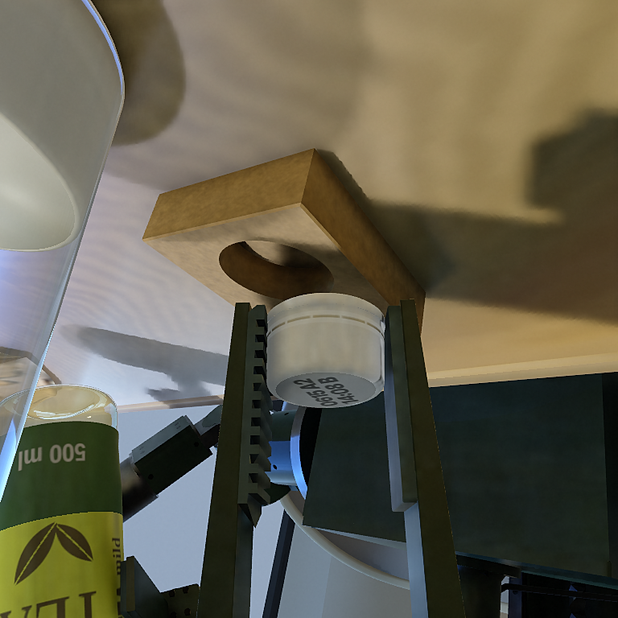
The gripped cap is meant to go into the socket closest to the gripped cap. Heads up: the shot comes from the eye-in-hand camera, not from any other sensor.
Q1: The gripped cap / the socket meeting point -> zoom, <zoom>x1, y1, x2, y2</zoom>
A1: <zoom>190, 130, 570, 510</zoom>
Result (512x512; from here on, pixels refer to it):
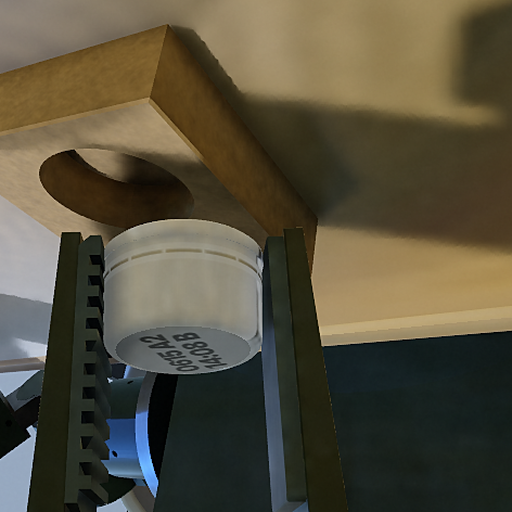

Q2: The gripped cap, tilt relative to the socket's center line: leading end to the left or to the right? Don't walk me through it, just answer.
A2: left

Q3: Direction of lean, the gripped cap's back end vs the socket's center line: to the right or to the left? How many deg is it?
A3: right, 10°

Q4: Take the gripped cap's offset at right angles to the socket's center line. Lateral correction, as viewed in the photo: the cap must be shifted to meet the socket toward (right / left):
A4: Left

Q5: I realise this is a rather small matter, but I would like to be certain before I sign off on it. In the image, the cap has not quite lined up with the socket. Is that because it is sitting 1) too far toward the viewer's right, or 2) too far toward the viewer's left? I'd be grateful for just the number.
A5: 1

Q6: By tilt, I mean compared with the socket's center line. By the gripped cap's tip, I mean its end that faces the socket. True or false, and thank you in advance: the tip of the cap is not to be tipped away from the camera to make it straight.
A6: True

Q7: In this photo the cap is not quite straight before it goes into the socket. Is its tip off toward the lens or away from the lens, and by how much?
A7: Away from the lens, 6°

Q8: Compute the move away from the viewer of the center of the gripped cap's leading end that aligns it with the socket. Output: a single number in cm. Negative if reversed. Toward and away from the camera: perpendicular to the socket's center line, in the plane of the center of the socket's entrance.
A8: 0.21

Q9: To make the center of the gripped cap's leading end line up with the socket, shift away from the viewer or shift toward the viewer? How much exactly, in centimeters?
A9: away, 0.21 cm
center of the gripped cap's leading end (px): (181, 257)
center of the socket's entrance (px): (116, 193)
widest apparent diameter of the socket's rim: 159 px
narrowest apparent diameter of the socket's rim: 73 px
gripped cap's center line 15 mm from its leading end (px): (182, 328)
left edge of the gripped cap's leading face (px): (100, 252)
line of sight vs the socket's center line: 63°
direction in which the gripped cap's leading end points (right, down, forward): [0.01, -0.87, 0.49]
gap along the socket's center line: 1.19 cm
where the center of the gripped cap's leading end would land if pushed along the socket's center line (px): (192, 205)
